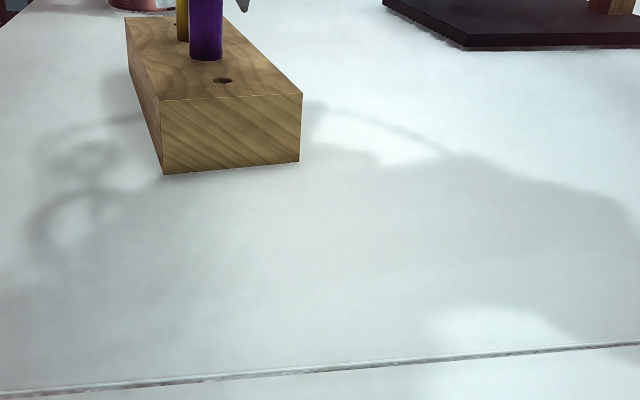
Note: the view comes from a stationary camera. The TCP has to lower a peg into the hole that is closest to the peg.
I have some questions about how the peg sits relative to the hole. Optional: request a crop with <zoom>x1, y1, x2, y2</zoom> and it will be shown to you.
<zoom>190, 0, 340, 150</zoom>
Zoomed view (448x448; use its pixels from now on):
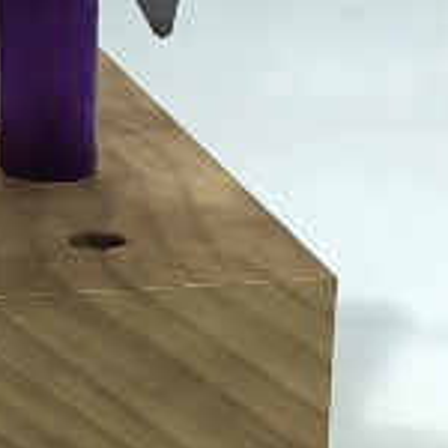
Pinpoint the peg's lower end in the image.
(163, 36)
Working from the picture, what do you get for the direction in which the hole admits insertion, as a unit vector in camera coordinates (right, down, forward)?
[-0.07, 0.88, 0.48]
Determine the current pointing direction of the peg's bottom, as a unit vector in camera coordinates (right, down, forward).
[0.08, 0.82, 0.56]
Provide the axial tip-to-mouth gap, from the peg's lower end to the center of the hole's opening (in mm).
21.6 mm
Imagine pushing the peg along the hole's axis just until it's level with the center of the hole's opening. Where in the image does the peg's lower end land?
(162, 243)
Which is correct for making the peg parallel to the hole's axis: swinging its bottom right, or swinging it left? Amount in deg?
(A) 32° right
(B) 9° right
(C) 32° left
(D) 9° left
D
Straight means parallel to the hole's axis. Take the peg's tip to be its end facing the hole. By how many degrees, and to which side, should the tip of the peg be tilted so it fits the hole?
9° to the left
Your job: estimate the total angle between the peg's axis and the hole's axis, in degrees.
10°
